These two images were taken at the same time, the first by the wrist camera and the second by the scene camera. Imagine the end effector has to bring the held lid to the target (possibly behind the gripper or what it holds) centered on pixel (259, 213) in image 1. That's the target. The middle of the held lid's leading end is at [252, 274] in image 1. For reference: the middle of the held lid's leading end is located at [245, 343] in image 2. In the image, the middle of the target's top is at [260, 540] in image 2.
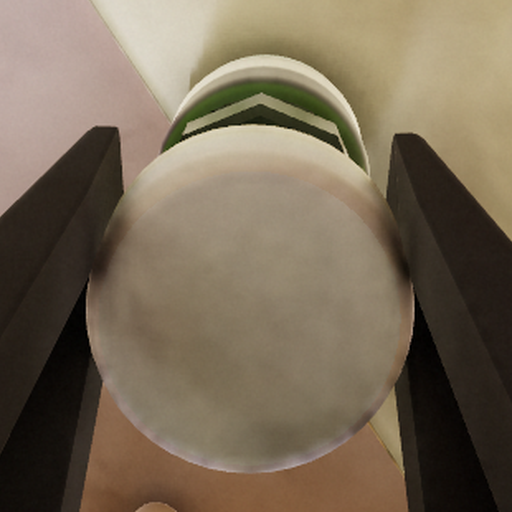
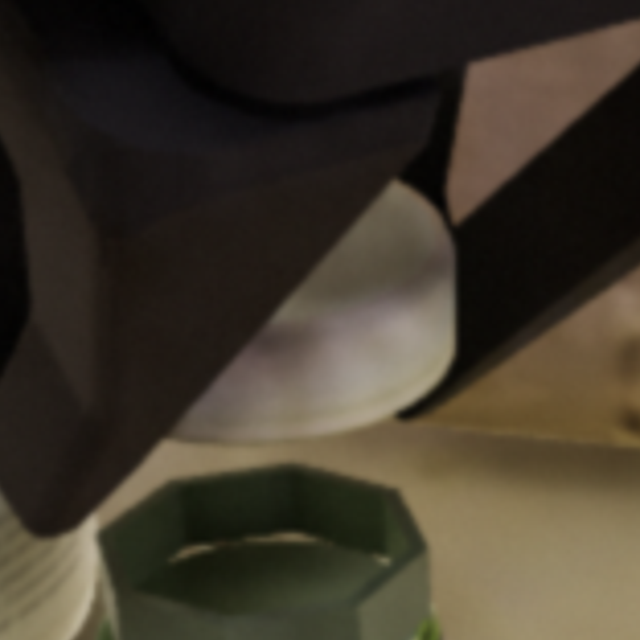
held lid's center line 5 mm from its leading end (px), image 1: [251, 298]
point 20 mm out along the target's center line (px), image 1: [254, 281]
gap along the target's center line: 17.5 mm
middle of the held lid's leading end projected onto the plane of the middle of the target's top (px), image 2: [260, 543]
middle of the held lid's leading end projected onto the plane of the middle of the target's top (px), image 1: [258, 216]
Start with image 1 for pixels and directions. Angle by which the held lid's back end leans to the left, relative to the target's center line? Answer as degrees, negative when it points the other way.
-1
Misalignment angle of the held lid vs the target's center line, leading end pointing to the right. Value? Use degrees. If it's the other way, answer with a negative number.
-1
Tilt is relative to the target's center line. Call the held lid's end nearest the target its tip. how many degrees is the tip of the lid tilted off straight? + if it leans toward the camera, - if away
+4°
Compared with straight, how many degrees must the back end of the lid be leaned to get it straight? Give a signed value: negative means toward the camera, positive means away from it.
-4°
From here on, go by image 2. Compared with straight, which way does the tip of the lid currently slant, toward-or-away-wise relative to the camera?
Away from the camera
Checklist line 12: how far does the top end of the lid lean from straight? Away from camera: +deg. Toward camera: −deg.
-3°
